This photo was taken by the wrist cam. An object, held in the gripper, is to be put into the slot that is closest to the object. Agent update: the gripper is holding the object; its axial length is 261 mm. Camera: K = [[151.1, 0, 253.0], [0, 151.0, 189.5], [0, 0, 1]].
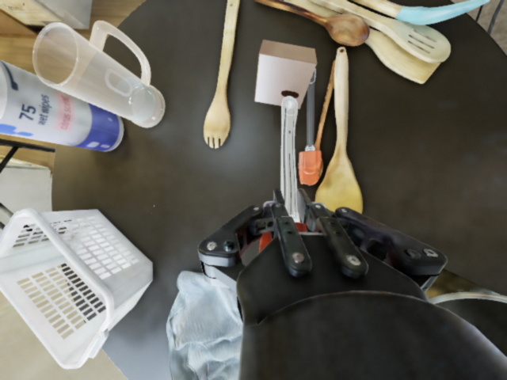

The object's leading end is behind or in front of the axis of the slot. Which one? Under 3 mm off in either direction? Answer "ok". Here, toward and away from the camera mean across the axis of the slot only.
ok

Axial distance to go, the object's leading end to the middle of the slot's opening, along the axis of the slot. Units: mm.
Hard to tell at this size: roughly 0 to 20 mm. A closer look would settle it.
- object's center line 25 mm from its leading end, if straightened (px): [289, 107]

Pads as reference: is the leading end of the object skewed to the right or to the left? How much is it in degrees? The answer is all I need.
right, 3 deg

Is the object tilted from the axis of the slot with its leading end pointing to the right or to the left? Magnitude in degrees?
left, 1 deg

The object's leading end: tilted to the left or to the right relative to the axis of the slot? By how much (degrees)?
left, 1 deg
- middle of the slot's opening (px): [290, 94]
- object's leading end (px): [289, 97]
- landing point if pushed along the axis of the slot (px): [289, 94]

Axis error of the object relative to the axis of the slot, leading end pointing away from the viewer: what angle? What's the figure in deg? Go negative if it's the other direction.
-13

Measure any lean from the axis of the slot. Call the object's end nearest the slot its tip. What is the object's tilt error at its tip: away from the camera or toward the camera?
The tip is off by 13° toward the camera.
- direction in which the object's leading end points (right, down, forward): [0.08, -0.95, 0.30]
